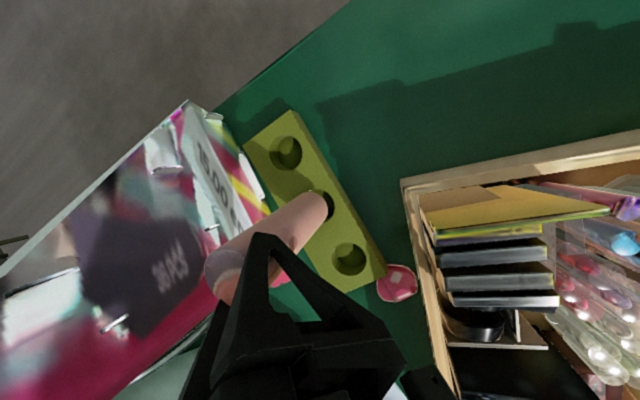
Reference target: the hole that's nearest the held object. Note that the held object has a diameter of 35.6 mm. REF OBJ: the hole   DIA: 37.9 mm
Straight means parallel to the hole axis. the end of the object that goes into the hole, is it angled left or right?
right
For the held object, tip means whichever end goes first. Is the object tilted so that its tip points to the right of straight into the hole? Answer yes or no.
yes
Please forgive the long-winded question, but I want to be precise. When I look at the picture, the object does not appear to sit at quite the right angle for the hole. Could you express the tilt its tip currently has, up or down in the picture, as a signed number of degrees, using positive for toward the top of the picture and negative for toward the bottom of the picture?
+4°
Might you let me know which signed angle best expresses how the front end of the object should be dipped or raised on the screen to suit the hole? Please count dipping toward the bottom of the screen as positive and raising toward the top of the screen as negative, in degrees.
+4°
